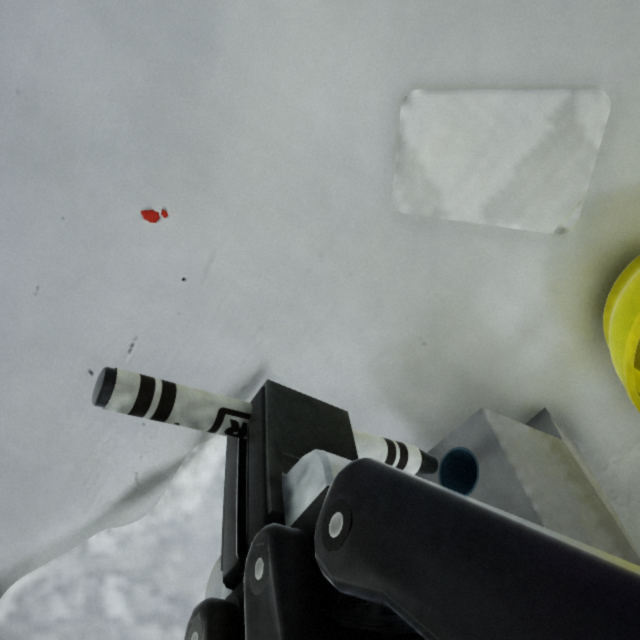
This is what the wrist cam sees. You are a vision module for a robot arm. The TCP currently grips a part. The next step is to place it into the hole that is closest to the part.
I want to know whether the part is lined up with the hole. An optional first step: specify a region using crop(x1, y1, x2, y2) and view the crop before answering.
crop(350, 410, 500, 560)
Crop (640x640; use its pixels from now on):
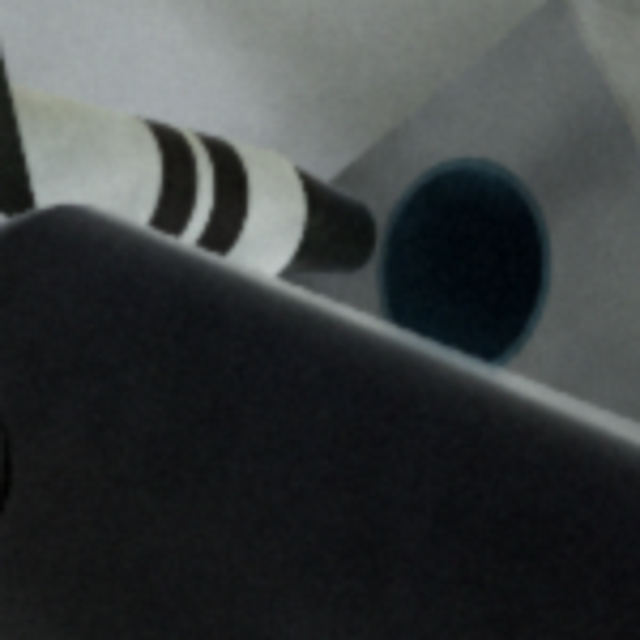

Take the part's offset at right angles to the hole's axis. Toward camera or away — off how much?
3.4 mm away from the camera.

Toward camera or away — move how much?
3.4 mm toward the camera.

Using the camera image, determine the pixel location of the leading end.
(356, 238)

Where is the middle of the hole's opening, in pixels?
(460, 266)

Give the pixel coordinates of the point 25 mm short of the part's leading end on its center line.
(56, 166)

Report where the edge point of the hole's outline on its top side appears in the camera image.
(482, 168)

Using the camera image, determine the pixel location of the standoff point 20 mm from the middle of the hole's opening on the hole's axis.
(237, 201)

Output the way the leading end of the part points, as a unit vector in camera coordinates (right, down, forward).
[0.80, 0.31, 0.51]

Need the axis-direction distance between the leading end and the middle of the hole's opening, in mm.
6.1 mm

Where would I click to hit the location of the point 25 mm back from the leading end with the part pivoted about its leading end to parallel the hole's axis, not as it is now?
(60, 151)

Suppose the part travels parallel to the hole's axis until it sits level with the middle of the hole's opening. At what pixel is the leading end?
(420, 257)
